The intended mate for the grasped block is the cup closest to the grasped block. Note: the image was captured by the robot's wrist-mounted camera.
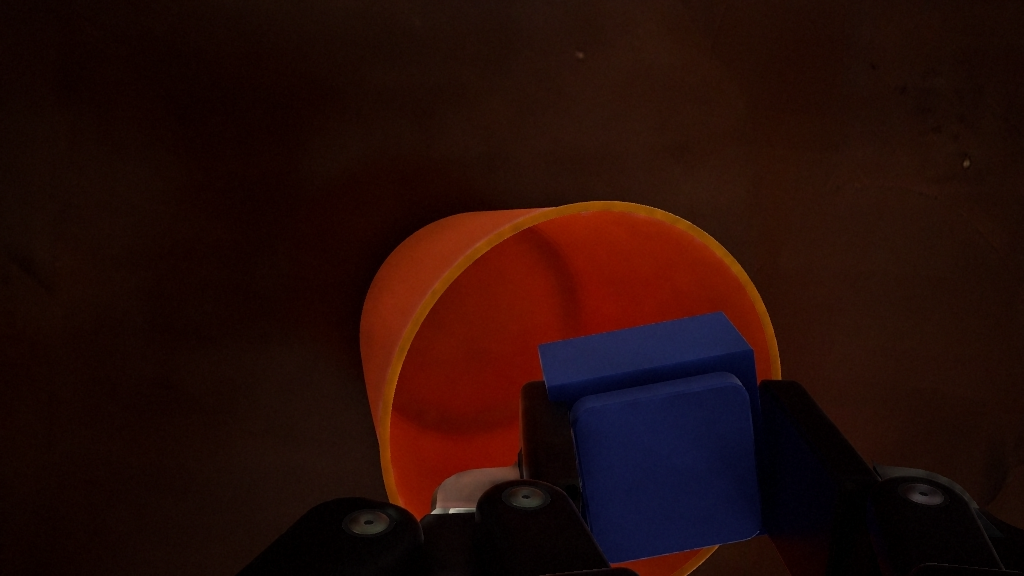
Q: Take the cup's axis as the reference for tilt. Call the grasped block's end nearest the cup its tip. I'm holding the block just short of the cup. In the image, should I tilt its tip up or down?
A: Down

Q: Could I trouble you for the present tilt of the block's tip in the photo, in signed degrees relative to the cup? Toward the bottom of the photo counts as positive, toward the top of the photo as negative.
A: -6°

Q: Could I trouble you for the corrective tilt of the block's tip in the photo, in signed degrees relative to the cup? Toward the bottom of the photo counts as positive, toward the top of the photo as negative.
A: +6°

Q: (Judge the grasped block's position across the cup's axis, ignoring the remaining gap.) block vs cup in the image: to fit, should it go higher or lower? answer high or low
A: low

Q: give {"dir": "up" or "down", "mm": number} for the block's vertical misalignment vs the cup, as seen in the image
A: {"dir": "up", "mm": 2.6}

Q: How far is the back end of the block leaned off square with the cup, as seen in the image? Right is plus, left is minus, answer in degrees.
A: -15°

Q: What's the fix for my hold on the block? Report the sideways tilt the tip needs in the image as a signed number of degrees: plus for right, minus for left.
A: -15°

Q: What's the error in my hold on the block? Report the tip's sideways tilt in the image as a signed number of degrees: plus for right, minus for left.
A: 15°

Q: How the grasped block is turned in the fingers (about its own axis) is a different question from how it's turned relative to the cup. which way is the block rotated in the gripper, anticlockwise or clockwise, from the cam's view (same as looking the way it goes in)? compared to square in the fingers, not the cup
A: anticlockwise

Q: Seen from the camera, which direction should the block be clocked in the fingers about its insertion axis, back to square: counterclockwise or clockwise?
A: clockwise

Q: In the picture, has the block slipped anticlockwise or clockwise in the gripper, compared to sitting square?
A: anticlockwise

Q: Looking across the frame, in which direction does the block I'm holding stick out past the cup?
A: To the right.
